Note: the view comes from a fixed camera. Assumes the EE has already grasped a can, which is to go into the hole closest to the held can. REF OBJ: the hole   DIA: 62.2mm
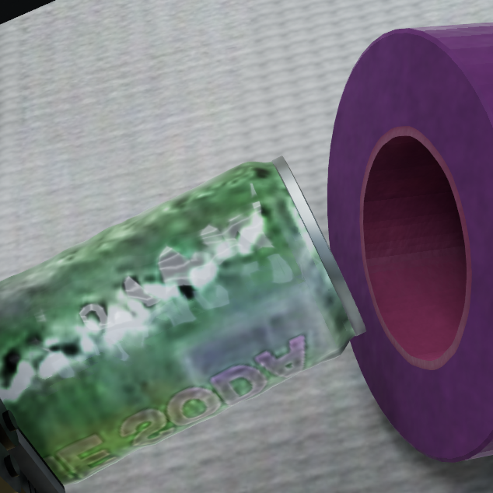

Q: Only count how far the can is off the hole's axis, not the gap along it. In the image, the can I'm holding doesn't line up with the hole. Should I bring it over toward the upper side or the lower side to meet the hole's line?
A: lower
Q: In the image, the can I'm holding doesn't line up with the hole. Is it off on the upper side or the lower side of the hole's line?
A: upper
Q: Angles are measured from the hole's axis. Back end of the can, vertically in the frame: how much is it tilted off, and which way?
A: 18°, down
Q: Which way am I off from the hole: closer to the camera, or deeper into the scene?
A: Closer to the camera.
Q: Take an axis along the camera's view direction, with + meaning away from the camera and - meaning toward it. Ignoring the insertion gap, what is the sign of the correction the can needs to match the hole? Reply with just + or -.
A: +
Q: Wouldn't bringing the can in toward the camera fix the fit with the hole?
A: No
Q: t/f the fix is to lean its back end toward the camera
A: true
